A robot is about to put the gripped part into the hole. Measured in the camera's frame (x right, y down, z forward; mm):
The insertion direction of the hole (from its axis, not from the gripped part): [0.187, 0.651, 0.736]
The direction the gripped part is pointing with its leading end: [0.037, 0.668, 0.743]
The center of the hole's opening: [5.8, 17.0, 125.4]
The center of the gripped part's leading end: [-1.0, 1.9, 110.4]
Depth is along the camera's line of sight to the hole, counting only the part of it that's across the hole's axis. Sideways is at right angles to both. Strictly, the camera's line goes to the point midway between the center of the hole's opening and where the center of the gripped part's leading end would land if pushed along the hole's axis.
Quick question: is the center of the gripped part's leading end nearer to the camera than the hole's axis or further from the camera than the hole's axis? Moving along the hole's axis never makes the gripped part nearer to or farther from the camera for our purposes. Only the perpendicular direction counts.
further
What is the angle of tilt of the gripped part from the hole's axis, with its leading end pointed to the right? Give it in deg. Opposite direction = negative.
-9
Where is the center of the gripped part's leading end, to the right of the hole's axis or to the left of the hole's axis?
left
